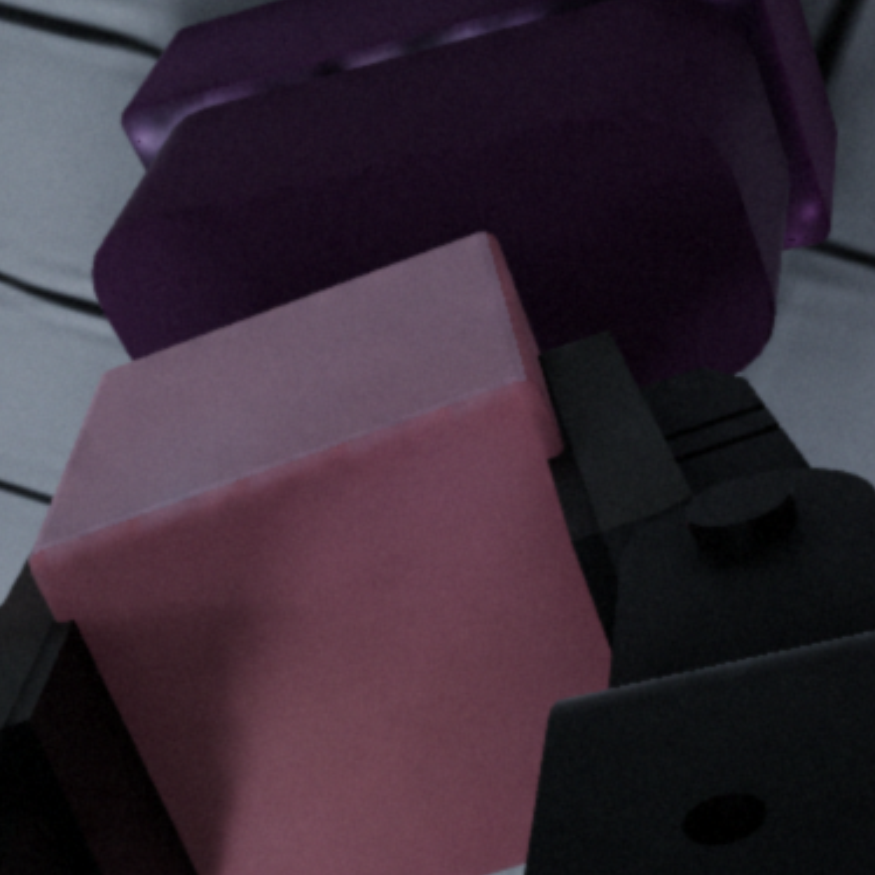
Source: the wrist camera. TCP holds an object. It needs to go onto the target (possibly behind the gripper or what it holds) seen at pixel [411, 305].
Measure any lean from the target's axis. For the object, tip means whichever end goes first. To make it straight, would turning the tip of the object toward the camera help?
Yes

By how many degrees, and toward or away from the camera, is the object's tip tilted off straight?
23 degrees, away from the camera.

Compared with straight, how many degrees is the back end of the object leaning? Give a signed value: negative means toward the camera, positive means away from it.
-23°

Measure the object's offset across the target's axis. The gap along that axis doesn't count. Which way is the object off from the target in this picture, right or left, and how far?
Right, 1 mm

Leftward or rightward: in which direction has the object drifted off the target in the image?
Rightward

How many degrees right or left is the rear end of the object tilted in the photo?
8° right.

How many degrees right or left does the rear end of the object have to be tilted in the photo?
8° left.

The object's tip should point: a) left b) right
b

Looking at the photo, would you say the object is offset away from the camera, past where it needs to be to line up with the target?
Yes

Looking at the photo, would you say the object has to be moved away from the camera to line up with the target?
No

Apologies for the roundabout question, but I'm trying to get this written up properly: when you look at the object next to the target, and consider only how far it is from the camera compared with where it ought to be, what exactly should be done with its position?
Move it closer to the camera
